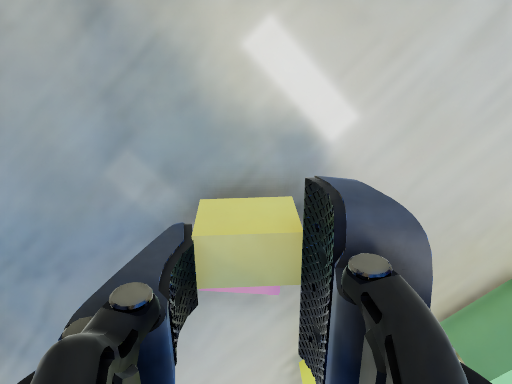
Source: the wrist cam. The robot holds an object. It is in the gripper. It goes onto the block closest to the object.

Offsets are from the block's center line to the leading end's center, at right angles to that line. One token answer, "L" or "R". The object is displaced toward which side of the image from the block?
R
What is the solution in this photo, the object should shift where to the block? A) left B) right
A
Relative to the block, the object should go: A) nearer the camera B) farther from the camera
B
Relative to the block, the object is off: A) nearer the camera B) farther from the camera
A
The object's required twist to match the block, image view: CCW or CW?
CW
